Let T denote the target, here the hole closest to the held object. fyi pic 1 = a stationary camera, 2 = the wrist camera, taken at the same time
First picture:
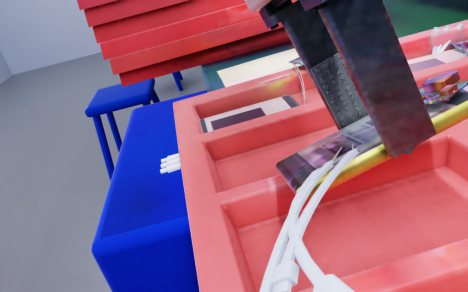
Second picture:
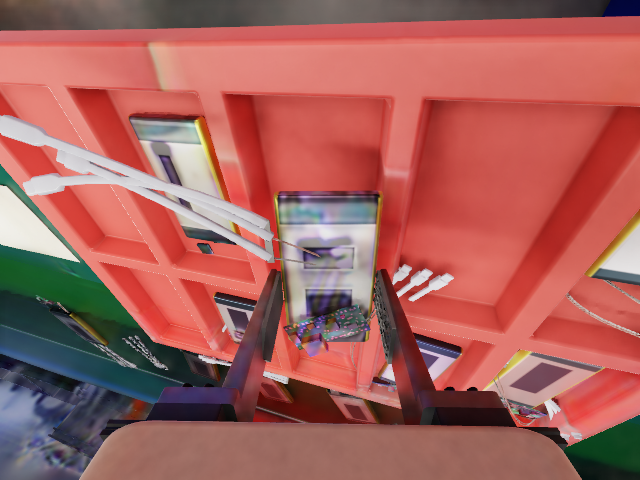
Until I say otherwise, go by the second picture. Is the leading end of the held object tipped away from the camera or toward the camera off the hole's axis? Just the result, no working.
Away
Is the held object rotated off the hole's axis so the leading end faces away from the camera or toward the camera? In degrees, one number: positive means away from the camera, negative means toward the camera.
15.6
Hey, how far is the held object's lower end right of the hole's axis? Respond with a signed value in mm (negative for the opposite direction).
21.4
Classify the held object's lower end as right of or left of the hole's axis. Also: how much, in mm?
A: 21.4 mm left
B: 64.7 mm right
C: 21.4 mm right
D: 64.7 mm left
C
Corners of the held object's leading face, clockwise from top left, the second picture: [277, 189], [380, 189], [366, 332], [291, 331]
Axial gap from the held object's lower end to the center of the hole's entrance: 26.8 mm
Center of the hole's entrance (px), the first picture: [368, 205]
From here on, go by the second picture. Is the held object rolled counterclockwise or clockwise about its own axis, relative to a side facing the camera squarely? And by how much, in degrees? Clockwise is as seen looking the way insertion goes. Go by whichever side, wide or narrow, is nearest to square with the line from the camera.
Counterclockwise, 0.5°
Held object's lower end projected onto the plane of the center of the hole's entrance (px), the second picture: [337, 243]
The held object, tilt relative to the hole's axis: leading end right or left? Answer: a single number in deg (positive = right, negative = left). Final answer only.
-9.7
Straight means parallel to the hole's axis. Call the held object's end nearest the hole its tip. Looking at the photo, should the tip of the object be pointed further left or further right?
It should be pointed further right.
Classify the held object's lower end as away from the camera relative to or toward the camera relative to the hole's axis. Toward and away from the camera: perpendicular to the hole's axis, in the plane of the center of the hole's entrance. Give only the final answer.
Away
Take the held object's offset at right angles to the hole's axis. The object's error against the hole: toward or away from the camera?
Away
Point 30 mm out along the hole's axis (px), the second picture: [298, 255]
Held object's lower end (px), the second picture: [328, 271]
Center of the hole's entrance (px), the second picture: [312, 224]
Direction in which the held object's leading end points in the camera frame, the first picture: [0.45, 0.86, 0.23]
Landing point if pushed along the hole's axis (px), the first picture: [375, 182]
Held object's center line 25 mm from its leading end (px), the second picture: [328, 298]
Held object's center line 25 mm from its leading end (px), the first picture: [357, 109]
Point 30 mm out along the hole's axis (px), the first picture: [365, 162]
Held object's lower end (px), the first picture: [373, 146]
